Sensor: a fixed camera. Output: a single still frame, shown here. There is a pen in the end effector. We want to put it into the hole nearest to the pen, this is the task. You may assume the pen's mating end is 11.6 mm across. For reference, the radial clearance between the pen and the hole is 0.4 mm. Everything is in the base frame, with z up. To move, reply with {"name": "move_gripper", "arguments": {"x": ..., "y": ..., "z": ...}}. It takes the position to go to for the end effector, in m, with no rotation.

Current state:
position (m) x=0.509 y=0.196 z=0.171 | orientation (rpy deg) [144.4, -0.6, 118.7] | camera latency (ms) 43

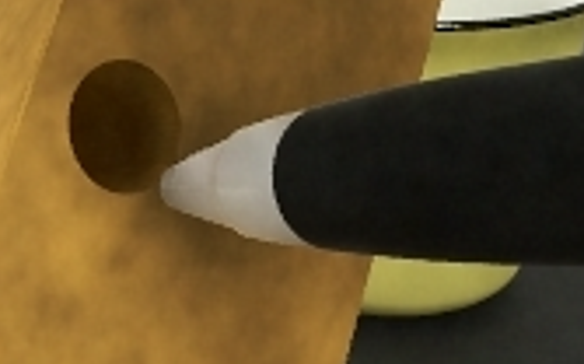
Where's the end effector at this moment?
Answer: x=0.509 y=0.196 z=0.171
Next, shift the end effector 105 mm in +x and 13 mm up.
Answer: {"name": "move_gripper", "arguments": {"x": 0.614, "y": 0.196, "z": 0.184}}
